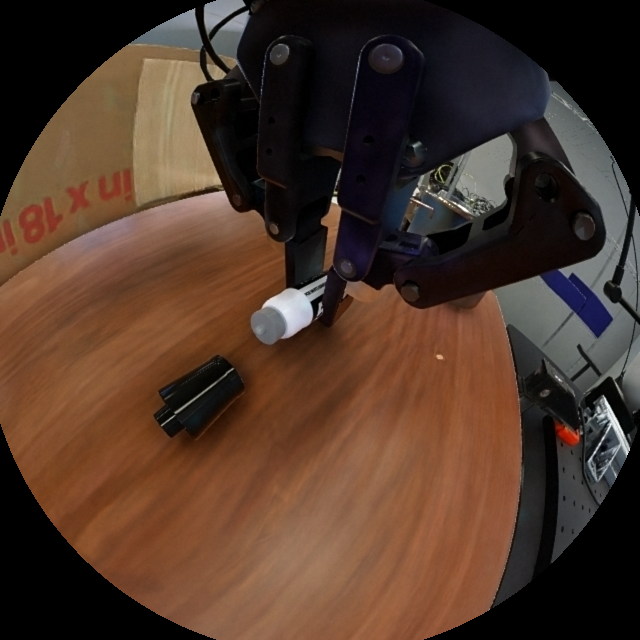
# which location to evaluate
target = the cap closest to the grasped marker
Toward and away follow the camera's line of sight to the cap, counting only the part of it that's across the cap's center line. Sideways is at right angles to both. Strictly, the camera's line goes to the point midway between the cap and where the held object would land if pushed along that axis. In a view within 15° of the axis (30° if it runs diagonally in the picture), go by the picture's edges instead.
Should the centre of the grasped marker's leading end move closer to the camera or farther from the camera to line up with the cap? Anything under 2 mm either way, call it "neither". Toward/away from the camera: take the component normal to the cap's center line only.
farther

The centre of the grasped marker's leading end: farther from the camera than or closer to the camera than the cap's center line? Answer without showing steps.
closer

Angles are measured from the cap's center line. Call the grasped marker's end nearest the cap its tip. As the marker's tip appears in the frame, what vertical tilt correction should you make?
Tip tilted down

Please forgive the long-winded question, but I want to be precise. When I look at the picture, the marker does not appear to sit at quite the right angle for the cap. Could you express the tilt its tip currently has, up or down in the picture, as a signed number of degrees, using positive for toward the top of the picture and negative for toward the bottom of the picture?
+2°

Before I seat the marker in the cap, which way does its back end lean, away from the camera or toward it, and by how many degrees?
Away from the camera, by 4 degrees.

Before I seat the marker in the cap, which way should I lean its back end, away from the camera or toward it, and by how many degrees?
Toward the camera, by 4 degrees.

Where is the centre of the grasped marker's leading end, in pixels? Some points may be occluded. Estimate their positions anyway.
(255, 333)

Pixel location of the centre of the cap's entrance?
(229, 373)

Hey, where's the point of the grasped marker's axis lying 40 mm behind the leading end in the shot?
(317, 294)

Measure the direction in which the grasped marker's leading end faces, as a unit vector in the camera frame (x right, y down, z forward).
[-0.53, 0.41, -0.75]

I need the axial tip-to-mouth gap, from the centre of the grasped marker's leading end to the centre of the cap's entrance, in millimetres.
15.4 mm

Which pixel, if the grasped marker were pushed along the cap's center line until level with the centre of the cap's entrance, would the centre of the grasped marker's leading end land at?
(221, 357)

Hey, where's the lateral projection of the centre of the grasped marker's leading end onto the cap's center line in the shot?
(261, 349)

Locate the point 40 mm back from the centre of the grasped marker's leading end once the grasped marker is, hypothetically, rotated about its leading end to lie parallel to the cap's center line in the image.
(319, 290)
